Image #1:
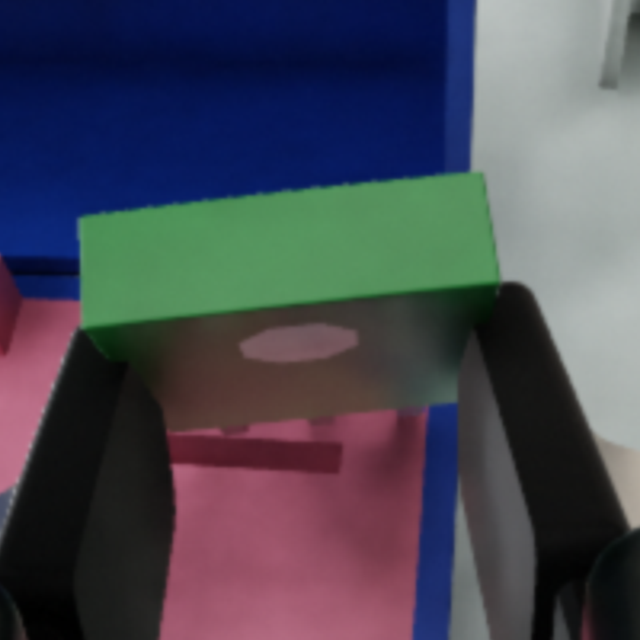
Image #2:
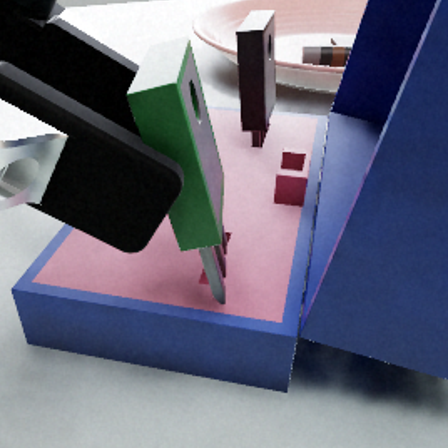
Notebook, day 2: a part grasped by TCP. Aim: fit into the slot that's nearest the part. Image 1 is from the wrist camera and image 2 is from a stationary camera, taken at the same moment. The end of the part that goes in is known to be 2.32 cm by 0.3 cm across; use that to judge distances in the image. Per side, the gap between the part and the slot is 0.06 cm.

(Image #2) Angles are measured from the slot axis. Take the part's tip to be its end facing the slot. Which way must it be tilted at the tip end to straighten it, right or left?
left
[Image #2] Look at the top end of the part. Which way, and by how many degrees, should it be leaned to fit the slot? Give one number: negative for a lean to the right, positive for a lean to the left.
-15°
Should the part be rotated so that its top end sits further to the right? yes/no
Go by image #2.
yes
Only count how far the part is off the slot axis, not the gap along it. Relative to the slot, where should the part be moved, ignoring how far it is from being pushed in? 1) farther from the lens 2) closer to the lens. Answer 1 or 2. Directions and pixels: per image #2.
1
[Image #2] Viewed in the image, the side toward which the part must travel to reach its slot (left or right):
Left
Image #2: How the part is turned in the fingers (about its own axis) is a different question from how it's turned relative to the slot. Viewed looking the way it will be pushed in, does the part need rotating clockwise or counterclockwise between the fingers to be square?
clockwise
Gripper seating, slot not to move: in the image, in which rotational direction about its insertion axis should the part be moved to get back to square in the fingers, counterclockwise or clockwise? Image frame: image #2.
Clockwise
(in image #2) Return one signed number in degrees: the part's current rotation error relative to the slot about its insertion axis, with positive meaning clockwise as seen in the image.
-10
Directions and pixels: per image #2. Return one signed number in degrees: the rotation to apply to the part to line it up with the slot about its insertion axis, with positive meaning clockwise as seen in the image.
10
